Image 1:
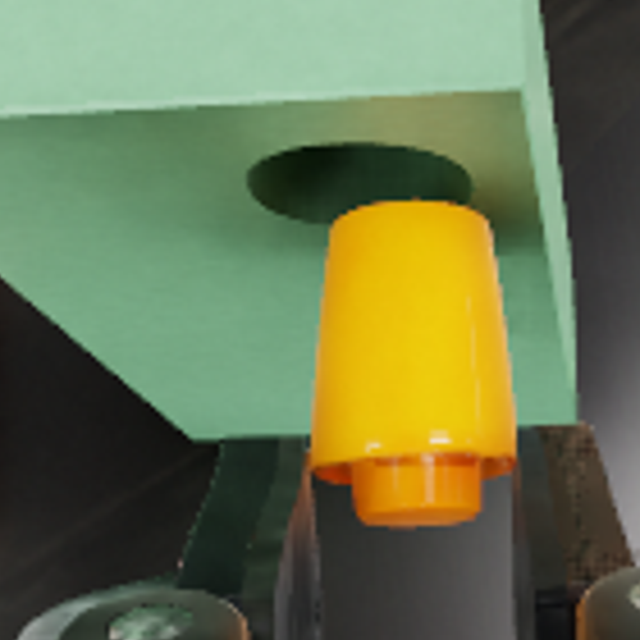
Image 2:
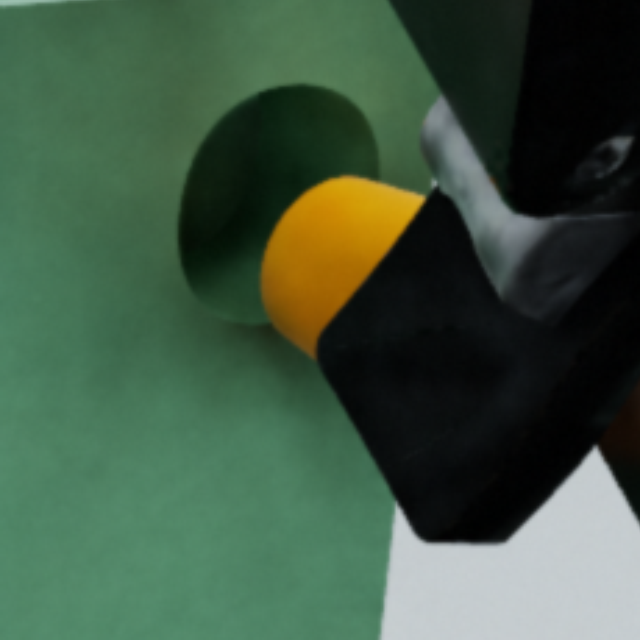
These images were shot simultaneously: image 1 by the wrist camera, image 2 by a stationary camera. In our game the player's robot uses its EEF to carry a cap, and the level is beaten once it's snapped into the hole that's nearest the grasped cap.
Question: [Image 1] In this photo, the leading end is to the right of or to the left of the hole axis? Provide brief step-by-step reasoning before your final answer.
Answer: Leading end at [410, 225], hole at [360, 187]
Gap along the axis ≈ 2.2 mm
Pushed straight in, it lands at [410, 203]
Its miss has a component of 49.3 px to the right
Scale that way ≈ 10.7 px/mm
Offset = 49.3 / 10.7 = 4.6 mm
So: Right

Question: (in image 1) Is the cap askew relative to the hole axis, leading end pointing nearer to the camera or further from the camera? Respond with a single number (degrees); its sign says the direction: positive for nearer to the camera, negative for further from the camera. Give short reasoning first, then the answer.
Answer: If it were straight, the cap would be seen about 69° from end-on
It's seen about 71° from end-on
Its back end leans 71 - 69 = 2° further from the camera, so its leading end points nearer to the camera
So: 2

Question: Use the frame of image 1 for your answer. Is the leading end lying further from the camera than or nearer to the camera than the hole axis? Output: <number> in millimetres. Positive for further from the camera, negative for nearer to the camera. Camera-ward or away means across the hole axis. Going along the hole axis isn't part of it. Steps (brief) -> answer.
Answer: Image 1: leading end at [410, 225], hole at [360, 187]
Image 2: leading end at [328, 259], hole at [279, 204]
Let g be the gap along the axis, d the offset away from image 1's camera, and s the offset to the right in image 1
s ≈ 4.6 mm
In image 1 it looks 3.5 mm out along the axis: 0.93 g + 0.37 d - 0.01 s = 3.5
In image 2 it looks 2.4 mm across the axis (down is positive): 0.96 d - 0.29 s = 2.4
Solving: g = 2.3 mm, d = 3.9 mm
So: 3.9
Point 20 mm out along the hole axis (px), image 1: [358, 399]
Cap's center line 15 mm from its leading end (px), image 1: [413, 380]
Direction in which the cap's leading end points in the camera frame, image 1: [-0.04, -0.93, 0.36]
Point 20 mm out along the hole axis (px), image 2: [428, 276]
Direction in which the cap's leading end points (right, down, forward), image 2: [-0.69, -0.32, 0.65]
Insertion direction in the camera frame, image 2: [-0.68, -0.30, 0.67]
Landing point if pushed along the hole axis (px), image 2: [312, 251]

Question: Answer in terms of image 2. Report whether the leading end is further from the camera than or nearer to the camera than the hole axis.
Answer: Further

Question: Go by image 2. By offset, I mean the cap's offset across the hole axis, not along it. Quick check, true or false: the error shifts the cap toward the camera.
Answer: False

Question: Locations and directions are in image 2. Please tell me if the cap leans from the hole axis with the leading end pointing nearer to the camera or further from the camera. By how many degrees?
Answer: 1° nearer
